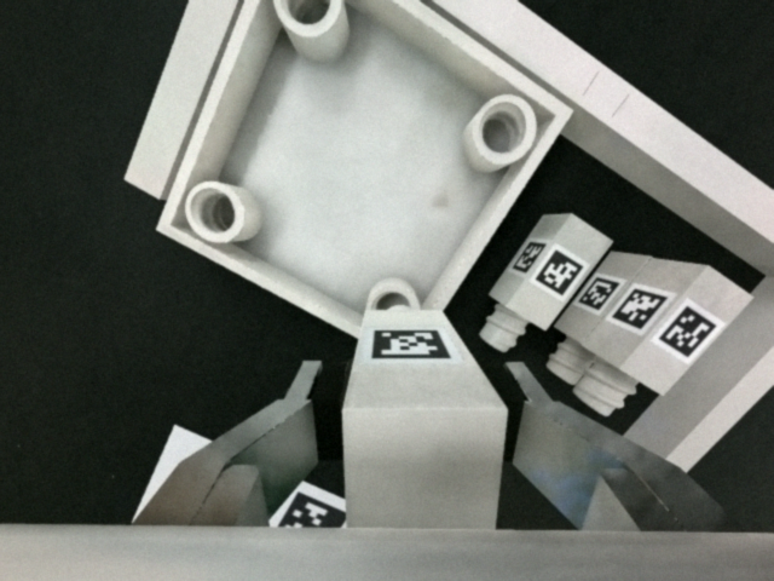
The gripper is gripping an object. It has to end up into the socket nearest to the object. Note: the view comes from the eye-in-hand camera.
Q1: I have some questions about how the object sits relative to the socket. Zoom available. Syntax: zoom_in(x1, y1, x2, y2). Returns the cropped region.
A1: zoom_in(330, 250, 540, 460)
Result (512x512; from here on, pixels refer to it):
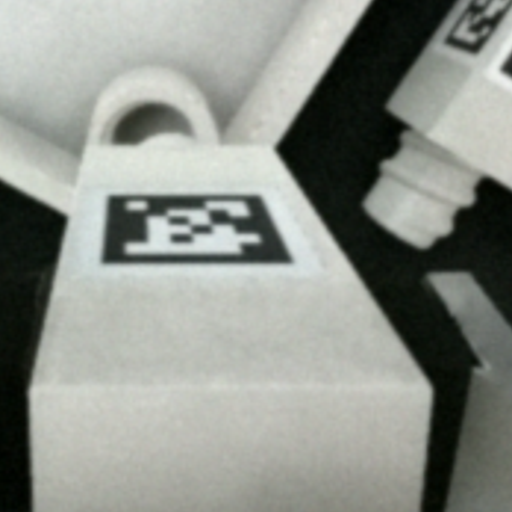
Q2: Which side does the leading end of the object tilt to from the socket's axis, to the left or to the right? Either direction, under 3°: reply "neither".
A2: neither
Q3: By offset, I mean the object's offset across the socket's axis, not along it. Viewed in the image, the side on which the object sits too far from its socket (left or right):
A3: Right
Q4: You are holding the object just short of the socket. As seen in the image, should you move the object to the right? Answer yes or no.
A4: No
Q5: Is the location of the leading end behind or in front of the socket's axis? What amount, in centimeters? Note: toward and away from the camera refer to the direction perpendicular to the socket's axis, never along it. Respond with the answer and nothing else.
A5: In front, 0.2 cm
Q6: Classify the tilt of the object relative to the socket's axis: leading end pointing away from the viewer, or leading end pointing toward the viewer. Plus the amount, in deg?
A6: 0°
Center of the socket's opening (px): [149, 147]
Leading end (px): [169, 180]
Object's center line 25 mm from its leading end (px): [177, 231]
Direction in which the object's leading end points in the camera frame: [-0.01, -0.22, 0.98]
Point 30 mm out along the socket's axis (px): [151, 192]
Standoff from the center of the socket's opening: 2.9 cm
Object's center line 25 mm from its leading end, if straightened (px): [176, 232]
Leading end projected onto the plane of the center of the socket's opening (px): [164, 139]
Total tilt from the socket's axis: 1°
